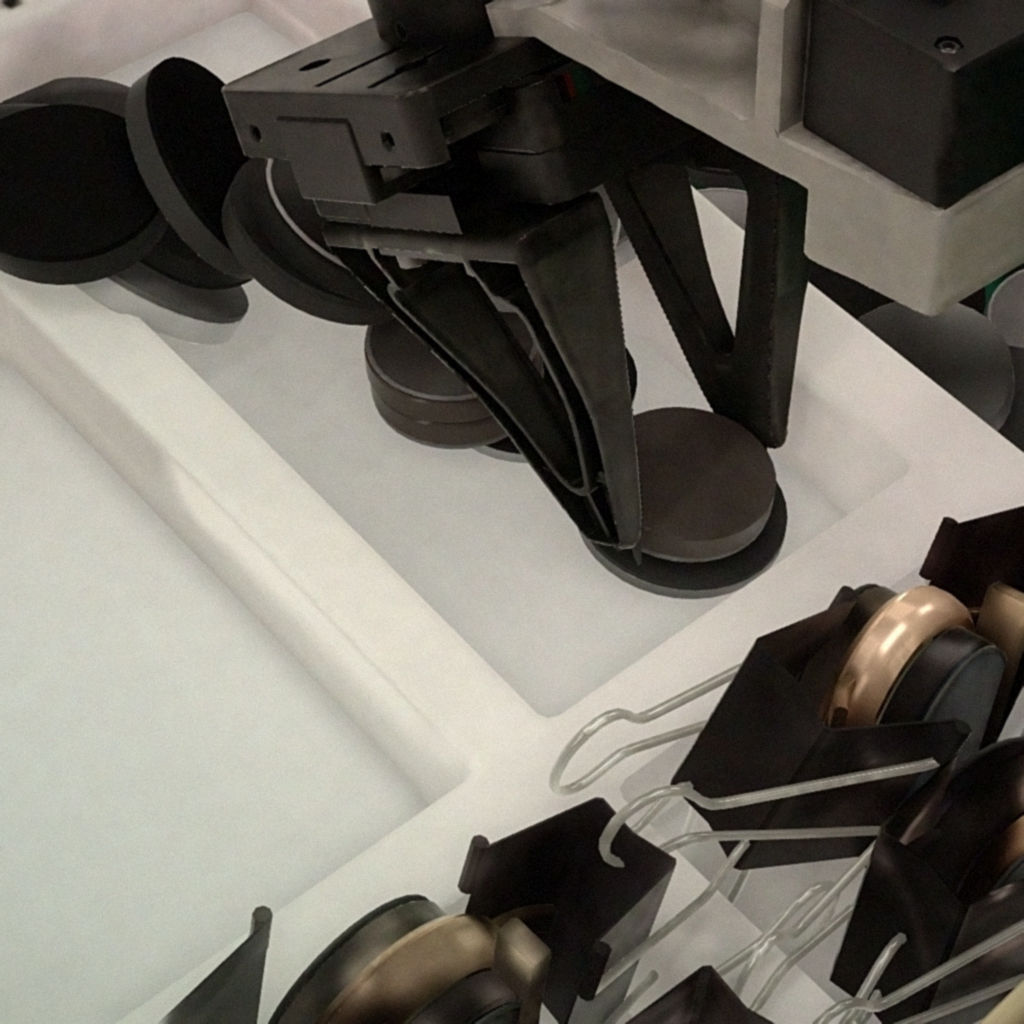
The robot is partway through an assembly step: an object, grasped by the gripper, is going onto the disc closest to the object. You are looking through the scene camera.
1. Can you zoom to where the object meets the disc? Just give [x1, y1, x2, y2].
[440, 330, 870, 760]
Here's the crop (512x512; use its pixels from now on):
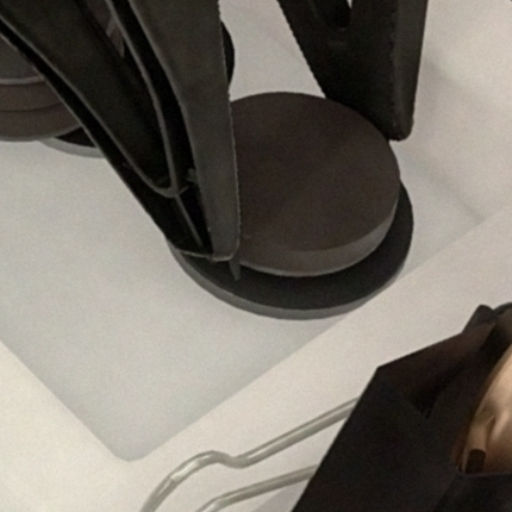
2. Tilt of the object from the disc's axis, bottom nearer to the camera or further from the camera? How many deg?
Nearer, 0.6°
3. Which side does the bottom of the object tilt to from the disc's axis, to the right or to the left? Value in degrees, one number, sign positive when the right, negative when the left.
-0.7
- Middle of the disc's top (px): (287, 208)
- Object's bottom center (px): (288, 197)
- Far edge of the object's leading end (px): (300, 122)
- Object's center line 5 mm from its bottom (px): (292, 176)
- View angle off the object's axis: 42.5°
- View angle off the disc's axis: 41.7°
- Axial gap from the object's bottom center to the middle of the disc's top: 2.6 mm
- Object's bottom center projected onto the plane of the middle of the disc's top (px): (286, 207)
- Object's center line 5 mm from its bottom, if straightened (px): (291, 176)
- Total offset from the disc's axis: 0.1 mm
